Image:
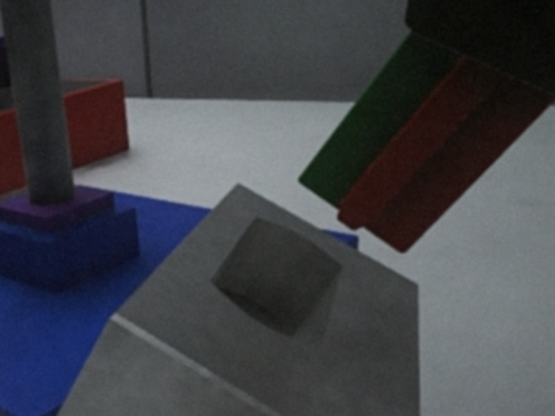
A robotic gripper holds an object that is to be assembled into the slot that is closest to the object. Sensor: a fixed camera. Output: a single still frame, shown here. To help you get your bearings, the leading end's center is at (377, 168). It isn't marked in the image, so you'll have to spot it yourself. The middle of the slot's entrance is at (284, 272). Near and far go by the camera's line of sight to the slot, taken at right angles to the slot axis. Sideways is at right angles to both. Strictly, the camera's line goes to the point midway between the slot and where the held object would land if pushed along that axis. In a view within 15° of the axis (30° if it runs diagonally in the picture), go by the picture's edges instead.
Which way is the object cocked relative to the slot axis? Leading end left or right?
Left
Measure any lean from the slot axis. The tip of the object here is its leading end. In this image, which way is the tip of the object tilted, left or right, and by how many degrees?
Left, 6 degrees
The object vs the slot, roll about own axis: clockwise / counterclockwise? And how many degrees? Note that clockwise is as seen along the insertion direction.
Clockwise, 2°
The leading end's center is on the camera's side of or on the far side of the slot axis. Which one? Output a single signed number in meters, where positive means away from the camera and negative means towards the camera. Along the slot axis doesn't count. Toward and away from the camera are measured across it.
0.0024
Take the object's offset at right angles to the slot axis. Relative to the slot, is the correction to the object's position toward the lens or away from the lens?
Toward the lens
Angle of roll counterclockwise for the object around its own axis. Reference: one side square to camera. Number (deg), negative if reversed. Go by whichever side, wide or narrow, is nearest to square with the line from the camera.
4
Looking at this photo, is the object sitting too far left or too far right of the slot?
It's sitting too far right.
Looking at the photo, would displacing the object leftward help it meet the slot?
Yes
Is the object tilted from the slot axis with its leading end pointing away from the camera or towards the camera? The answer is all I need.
Away
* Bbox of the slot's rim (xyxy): [213, 219, 341, 342]
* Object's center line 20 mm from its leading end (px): (464, 65)
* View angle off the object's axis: 67°
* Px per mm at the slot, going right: 5.6
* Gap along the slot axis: 0.0231 m
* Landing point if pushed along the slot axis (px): (302, 278)
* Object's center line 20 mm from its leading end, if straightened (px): (455, 54)
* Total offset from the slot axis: 0.0040 m
